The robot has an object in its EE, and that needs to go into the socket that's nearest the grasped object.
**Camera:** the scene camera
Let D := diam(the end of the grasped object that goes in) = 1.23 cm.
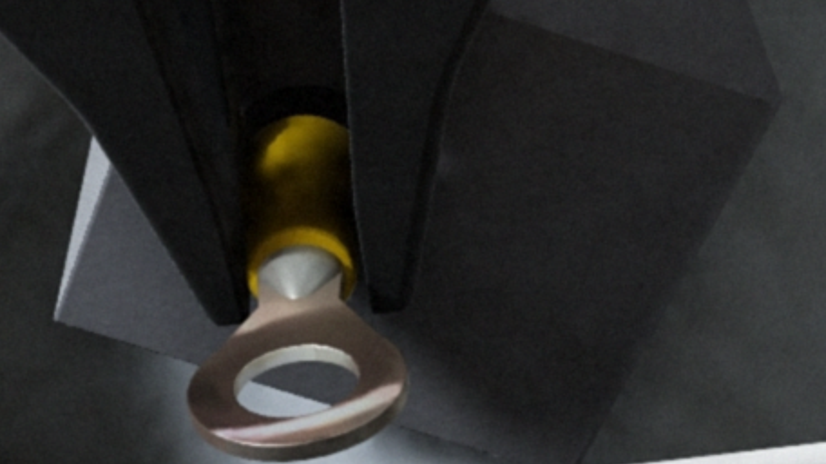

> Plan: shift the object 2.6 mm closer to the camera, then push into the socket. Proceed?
No. That move goes the wrong way. Swing the object's rear end 5° farther from the camera, pivoting on its leading end. Shift the object 2.6 mm farther from the camera. Then push it straight in.
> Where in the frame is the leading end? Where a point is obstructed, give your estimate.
[305, 172]
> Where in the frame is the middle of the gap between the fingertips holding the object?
[311, 276]
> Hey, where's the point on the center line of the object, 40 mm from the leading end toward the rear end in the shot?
[296, 416]
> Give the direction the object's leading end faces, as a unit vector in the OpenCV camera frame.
[0.09, -0.42, 0.90]
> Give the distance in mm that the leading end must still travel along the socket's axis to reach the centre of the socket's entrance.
7.8 mm
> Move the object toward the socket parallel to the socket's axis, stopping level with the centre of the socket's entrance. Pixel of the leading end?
[306, 130]
